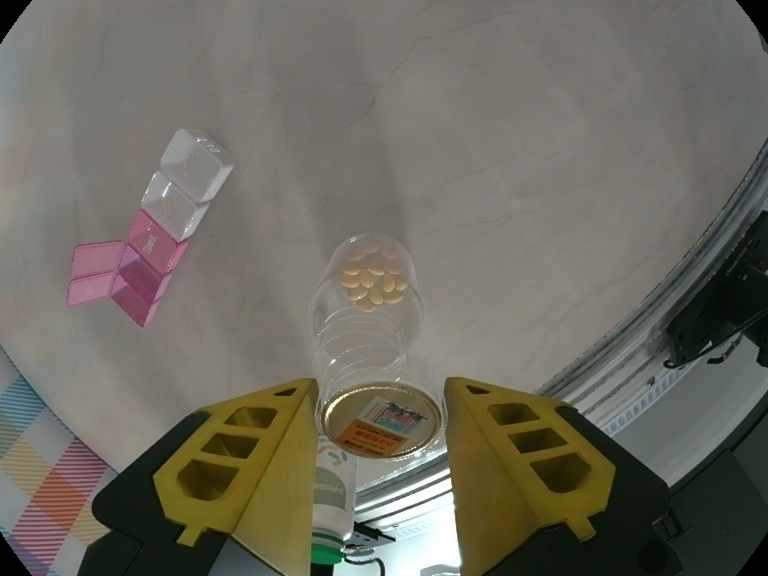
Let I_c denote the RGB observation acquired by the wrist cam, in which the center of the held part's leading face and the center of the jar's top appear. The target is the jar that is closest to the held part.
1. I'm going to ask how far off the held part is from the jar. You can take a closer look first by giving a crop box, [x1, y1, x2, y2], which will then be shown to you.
[260, 270, 470, 480]
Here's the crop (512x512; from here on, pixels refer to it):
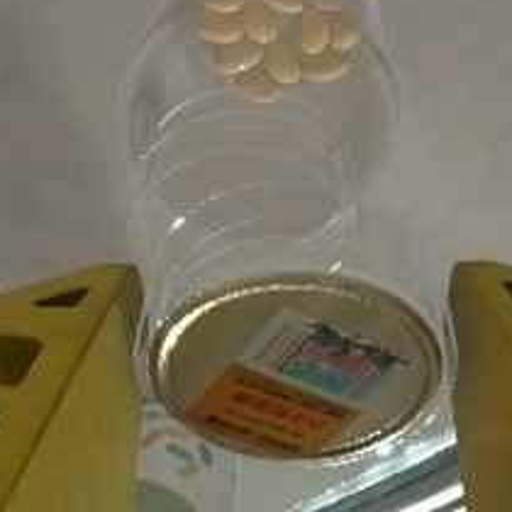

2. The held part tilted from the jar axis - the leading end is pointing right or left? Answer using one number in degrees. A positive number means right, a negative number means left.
0

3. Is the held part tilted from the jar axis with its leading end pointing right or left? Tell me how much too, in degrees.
0°

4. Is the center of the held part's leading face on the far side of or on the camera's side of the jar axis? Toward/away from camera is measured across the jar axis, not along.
far side

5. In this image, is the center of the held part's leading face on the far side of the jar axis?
yes

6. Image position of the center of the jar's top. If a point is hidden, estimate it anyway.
[243, 243]

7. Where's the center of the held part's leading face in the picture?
[296, 297]

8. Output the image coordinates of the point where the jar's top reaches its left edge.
[125, 232]

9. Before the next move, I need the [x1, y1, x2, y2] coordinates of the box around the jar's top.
[126, 142, 362, 326]

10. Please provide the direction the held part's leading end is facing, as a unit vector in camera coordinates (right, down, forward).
[0.01, -0.41, 0.91]

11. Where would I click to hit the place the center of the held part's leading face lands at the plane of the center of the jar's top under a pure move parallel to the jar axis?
[297, 257]

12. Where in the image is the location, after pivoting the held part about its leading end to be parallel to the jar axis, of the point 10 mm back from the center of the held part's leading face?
[295, 351]

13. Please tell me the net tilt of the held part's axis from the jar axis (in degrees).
0
